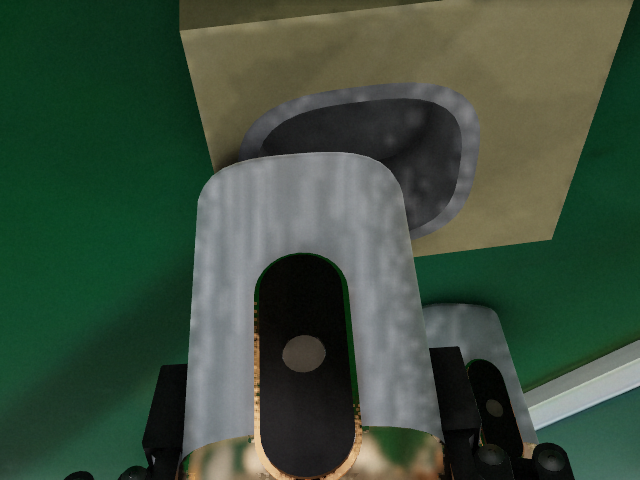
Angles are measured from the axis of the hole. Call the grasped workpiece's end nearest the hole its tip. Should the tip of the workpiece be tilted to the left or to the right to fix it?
The tip should be tilted to the left.
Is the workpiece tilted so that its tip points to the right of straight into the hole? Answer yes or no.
yes
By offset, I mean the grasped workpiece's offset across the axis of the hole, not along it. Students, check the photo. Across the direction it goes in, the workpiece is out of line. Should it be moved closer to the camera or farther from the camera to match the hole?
Closer
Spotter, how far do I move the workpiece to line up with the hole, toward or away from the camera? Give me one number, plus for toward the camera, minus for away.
+4 mm
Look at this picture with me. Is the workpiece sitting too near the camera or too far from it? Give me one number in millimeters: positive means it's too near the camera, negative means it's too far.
-4 mm
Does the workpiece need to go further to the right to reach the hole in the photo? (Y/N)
Y
